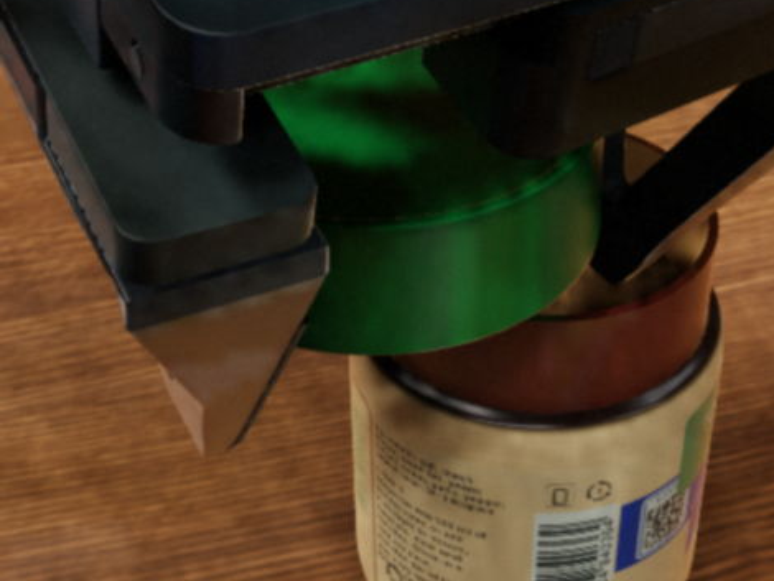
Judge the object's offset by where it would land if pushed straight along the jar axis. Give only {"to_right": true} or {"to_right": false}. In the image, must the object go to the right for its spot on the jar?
{"to_right": true}
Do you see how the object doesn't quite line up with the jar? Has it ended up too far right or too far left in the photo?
It's ended up too far left.
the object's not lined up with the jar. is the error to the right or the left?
to the left
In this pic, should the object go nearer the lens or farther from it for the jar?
Farther
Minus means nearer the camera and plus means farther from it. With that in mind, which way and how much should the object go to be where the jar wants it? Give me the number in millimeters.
+20 mm
